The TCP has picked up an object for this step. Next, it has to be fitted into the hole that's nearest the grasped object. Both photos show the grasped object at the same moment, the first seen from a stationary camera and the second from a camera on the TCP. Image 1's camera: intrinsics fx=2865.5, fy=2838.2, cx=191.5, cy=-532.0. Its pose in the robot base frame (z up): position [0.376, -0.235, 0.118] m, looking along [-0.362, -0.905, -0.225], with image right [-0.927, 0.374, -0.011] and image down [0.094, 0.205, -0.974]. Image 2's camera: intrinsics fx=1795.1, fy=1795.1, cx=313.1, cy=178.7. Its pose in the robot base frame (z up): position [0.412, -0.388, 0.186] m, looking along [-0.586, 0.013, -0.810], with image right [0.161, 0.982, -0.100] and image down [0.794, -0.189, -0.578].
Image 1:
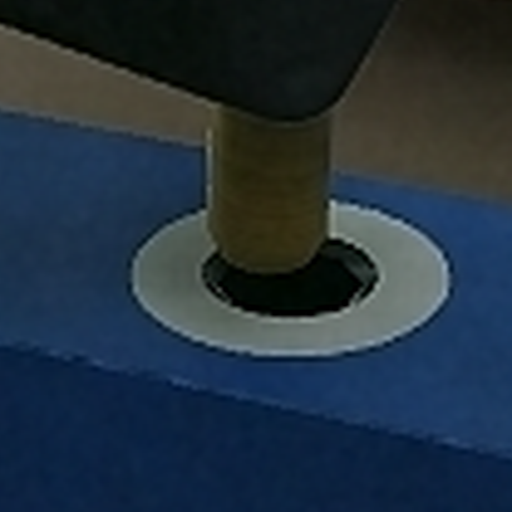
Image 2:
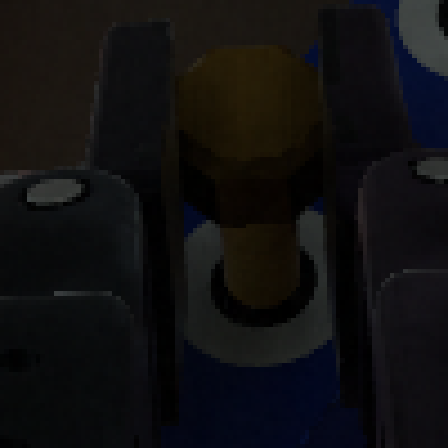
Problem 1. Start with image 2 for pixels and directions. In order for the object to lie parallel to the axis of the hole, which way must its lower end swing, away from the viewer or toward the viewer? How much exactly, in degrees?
0°
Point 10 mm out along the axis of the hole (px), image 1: (290, 134)
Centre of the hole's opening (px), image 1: (290, 273)
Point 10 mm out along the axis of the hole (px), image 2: (250, 229)
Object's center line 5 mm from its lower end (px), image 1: (268, 184)
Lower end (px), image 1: (266, 250)
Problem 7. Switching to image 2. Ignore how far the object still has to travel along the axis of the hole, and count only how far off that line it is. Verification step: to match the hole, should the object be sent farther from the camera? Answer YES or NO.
YES
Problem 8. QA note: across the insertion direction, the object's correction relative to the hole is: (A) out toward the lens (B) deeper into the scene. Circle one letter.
B
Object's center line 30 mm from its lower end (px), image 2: (248, 106)
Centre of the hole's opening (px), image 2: (262, 281)
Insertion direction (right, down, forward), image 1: [0.01, 0.97, 0.23]
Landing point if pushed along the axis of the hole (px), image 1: (266, 278)
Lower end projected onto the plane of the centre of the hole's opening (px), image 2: (265, 294)
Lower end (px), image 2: (263, 284)
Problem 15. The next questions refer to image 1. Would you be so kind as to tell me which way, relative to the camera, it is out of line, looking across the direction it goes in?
Toward the camera
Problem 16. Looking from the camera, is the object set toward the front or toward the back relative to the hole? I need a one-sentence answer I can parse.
It is set toward the front.
